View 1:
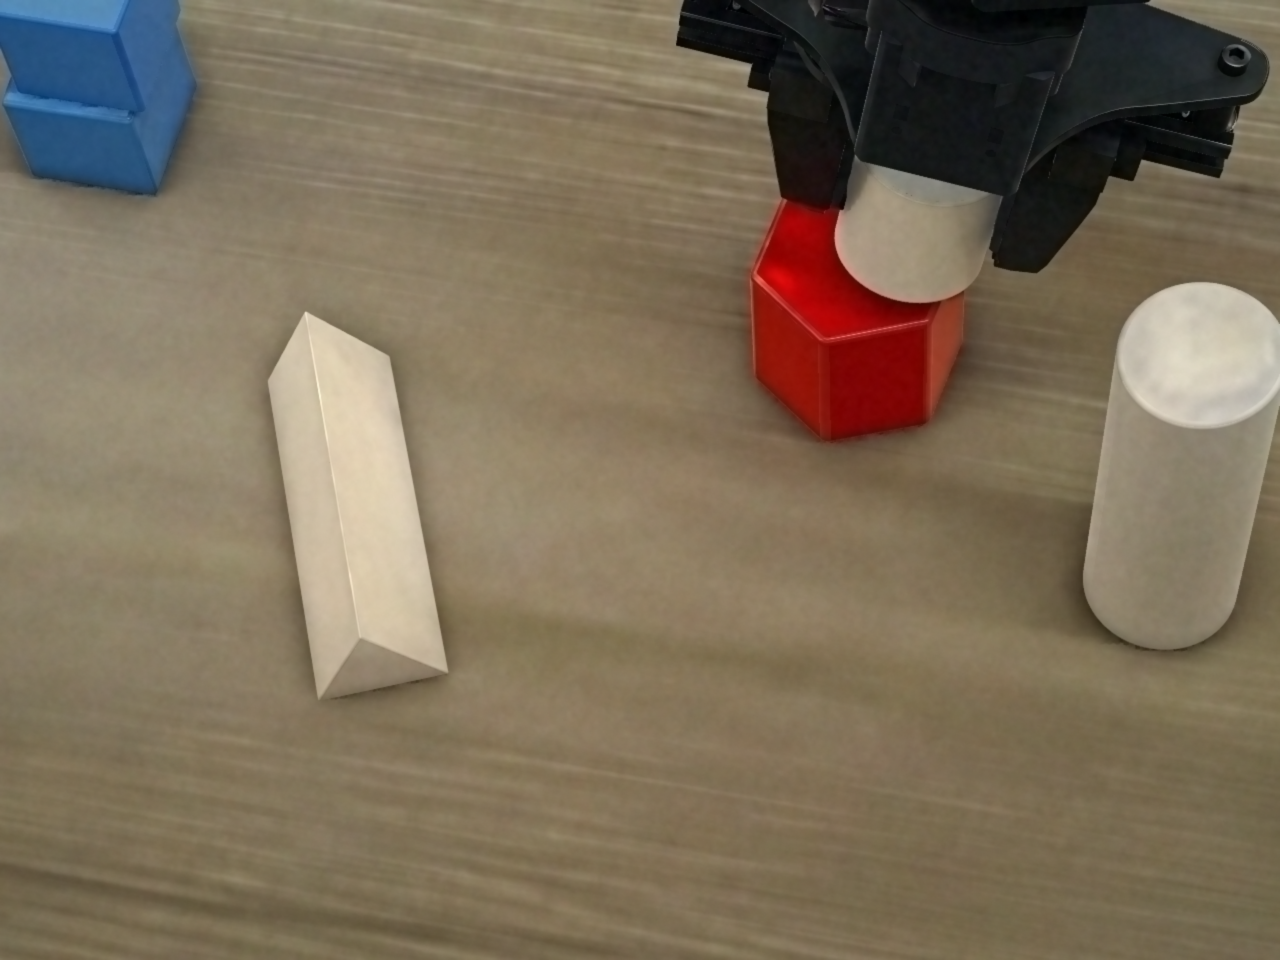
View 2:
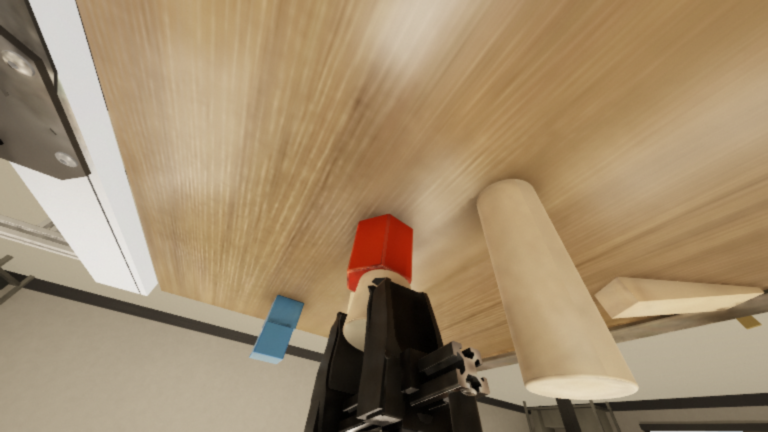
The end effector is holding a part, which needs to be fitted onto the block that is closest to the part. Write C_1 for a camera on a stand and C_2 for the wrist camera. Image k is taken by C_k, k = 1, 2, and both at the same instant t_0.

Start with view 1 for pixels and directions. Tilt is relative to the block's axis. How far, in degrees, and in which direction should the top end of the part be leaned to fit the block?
10° to the left

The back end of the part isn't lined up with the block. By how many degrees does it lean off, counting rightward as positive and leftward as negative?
+10°

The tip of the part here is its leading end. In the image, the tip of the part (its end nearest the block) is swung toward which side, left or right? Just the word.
left

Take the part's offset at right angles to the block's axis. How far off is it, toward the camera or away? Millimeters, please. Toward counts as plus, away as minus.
+1.9 mm

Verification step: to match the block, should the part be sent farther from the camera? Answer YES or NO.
YES

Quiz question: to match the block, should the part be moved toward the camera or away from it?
Away from it

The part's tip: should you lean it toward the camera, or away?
away

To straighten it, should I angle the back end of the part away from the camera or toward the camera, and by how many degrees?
Toward the camera, 8 degrees

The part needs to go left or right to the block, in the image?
Left

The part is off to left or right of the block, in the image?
Right

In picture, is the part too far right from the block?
Yes
